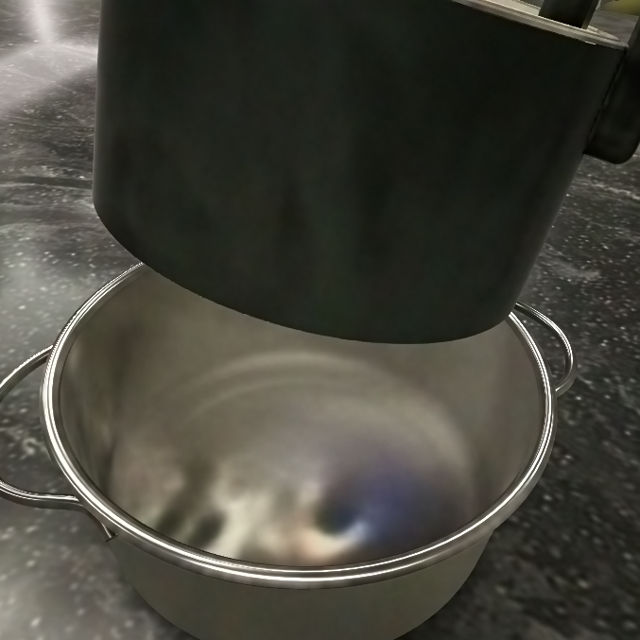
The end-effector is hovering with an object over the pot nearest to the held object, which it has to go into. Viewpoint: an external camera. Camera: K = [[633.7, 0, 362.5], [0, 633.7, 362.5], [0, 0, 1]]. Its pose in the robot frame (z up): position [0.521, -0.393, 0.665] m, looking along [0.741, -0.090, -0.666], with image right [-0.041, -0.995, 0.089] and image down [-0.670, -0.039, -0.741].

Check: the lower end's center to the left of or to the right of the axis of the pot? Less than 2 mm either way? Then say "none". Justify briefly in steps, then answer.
Lower end at (319, 224), pot at (309, 352)
Gap along the axis ≈ 36.4 mm
Pushed straight in, it lands at (312, 354)
Its miss has a component of 2.9 px to the right
Scale that way ≈ 4.04 px/mm
Offset = 2.9 / 4.04 = 0.7 mm
Final answer: none

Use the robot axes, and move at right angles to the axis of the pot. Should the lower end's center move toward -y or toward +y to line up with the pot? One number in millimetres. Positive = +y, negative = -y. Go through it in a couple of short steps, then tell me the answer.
Move to the right ≈ -0.7 mm, along [-0.01, -1.00, 0.00]
Move further from the camera ≈ 0.4 mm, along [1.00, -0.01, 0.00]
y: -0.7 × -1.0 + 0.4 × -0.01 = 0.7 mm
Final answer: 0.7

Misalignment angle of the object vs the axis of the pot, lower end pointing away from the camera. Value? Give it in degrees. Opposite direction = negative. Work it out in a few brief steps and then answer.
If it were straight, the object would be seen about 60° from end-on
It's seen about 68° from end-on
Its upper end leans 68 - 60 = 8° further from the camera, so its lower end points nearer to the camera
Final answer: -8

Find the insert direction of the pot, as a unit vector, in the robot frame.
[0.00, 0.00, -1.00]

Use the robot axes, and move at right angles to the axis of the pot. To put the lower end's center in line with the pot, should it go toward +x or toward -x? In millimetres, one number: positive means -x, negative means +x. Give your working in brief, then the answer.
Move to the right ≈ -0.7 mm, along [-0.01, -1.00, 0.00]
Move further from the camera ≈ 0.4 mm, along [1.00, -0.01, 0.00]
x: -0.7 × -0.01 + 0.4 × 1.0 = 0.4 mm
Final answer: -0.4

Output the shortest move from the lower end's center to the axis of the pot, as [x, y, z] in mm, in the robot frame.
[0.4, 0.7, 0.0]

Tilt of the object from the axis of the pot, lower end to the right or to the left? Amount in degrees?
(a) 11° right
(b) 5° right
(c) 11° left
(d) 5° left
c

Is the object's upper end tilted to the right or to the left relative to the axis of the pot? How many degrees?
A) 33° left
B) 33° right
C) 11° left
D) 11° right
D

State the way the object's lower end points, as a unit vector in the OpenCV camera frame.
[-0.27, 0.80, 0.54]

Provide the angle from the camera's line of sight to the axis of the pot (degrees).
49

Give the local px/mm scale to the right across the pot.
4.0

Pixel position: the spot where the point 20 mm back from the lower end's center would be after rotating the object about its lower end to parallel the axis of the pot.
(323, 130)
